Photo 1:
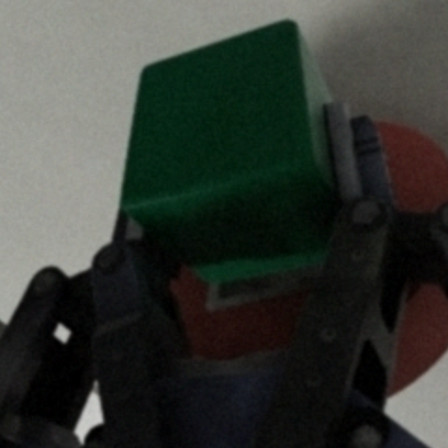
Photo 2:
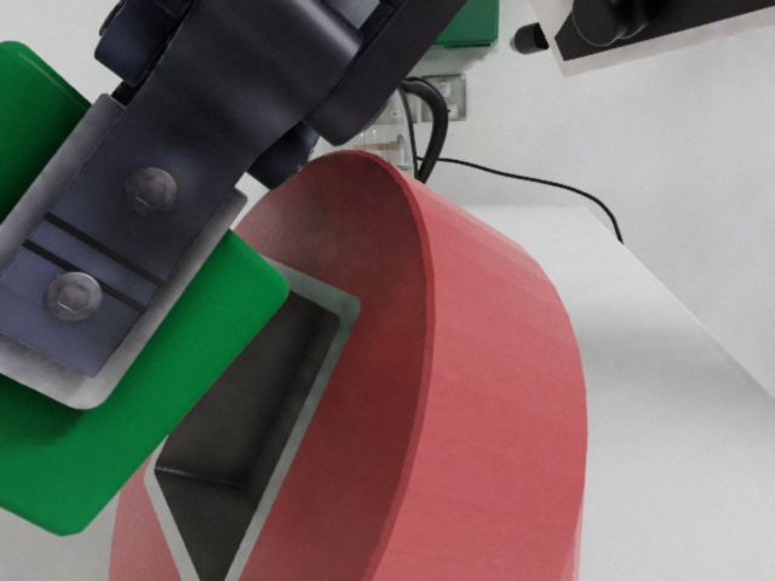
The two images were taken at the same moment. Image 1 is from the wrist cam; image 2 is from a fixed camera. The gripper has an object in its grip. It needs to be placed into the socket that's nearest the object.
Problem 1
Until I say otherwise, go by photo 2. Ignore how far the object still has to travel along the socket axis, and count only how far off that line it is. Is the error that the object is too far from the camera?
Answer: Yes

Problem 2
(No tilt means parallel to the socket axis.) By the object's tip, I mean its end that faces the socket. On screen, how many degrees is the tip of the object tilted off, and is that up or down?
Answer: 17.9°, down

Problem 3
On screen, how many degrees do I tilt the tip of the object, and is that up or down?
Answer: 17.9°, up

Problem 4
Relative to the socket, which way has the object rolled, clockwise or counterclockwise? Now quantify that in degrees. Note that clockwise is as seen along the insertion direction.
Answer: clockwise, 1.6°
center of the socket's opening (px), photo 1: (292,225)
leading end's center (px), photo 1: (279,202)
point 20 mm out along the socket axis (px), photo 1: (266,183)
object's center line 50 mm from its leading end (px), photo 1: (210,106)
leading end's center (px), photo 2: (169,367)
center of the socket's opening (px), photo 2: (231,406)
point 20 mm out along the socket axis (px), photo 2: (131,377)
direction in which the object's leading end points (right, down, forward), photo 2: [0.63, 0.63, 0.45]
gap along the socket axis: 14 mm
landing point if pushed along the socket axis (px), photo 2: (236,387)
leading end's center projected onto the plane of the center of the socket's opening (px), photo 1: (297,230)
